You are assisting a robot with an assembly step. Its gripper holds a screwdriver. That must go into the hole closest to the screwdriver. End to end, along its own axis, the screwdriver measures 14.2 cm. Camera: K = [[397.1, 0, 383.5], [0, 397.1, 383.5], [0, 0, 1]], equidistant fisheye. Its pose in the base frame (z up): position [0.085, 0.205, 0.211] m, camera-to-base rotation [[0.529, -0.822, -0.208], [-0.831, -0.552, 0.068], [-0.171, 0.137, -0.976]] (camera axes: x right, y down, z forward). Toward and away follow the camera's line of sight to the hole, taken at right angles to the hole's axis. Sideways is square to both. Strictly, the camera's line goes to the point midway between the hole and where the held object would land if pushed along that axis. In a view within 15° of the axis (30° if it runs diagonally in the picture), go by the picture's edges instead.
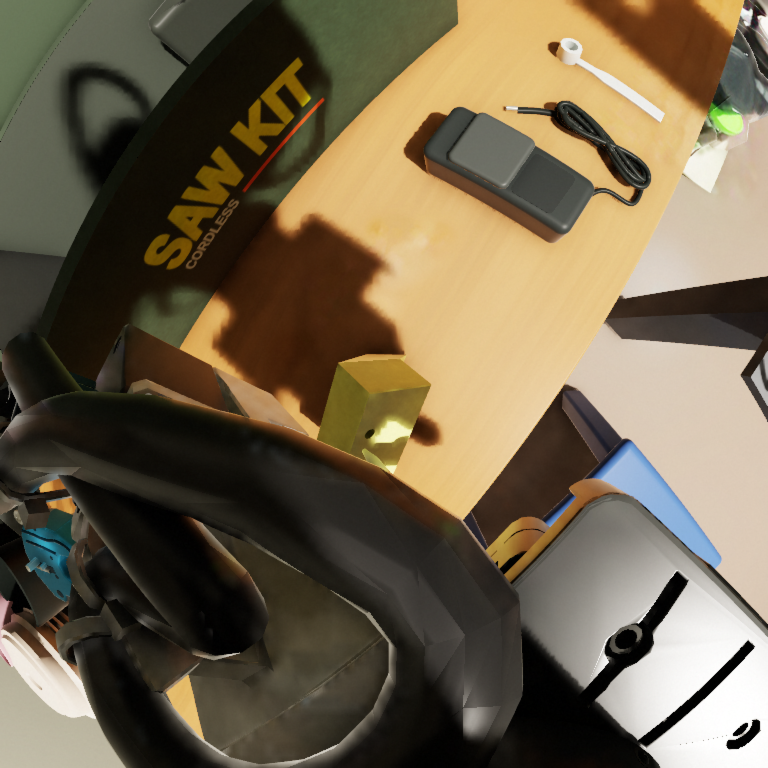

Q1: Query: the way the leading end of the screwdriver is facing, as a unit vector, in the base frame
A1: [0.01, 0.82, -0.57]
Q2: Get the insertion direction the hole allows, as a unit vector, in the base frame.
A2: [0.00, 0.83, -0.56]
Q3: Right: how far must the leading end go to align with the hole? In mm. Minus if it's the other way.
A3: +6.9
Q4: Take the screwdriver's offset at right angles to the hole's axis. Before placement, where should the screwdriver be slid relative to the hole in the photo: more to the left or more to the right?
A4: It should be slid more to the right.
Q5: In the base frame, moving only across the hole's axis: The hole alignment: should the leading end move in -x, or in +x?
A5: +x
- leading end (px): [363, 450]
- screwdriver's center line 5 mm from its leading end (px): [369, 457]
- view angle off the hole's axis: 56.8°
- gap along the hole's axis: 2.7 mm
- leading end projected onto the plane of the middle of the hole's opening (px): [360, 446]
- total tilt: 1.1°
